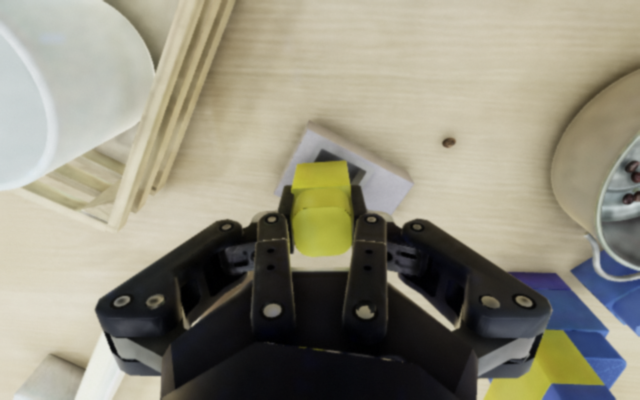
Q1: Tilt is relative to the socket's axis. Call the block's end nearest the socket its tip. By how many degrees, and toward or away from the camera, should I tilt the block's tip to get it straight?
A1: 2 degrees, toward the camera.

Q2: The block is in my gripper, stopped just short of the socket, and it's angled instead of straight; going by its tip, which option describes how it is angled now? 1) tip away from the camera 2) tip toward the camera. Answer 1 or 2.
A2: 1

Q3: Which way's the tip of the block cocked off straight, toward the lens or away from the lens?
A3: Away

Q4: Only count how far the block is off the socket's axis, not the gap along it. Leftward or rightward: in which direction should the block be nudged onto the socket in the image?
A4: Rightward

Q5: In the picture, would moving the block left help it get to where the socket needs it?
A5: No

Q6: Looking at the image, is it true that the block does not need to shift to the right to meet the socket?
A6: No

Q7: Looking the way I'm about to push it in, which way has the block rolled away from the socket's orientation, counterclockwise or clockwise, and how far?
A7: Counterclockwise, 32°.

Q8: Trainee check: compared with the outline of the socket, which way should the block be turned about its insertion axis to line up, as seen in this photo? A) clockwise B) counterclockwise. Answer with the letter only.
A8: A

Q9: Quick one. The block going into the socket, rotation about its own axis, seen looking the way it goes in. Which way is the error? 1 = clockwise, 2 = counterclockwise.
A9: 2

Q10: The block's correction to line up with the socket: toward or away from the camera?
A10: Toward
